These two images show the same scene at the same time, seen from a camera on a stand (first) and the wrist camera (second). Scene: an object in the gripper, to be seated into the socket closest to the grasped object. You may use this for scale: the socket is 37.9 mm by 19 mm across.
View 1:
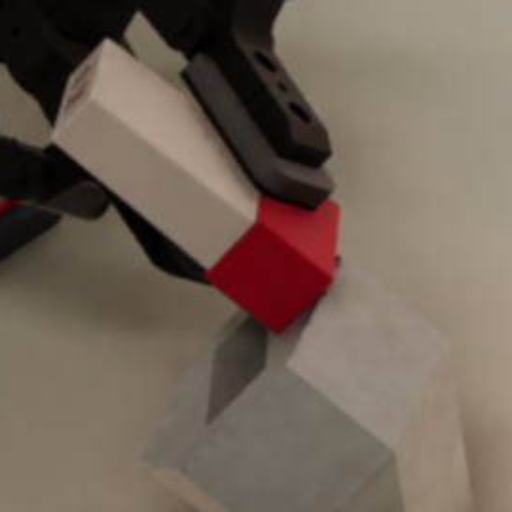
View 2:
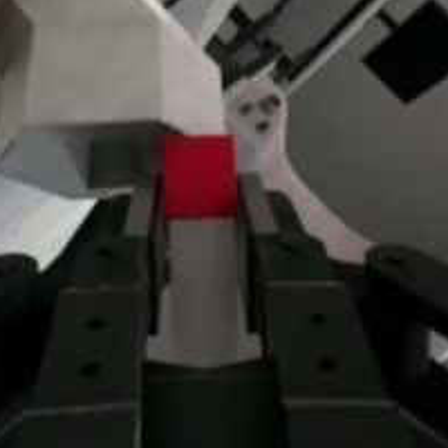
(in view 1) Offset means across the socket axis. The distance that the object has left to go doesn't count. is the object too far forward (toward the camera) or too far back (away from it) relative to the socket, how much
too far forward, 5.2 mm
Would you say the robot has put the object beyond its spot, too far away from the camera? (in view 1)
No
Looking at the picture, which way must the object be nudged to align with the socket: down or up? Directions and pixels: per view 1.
Down
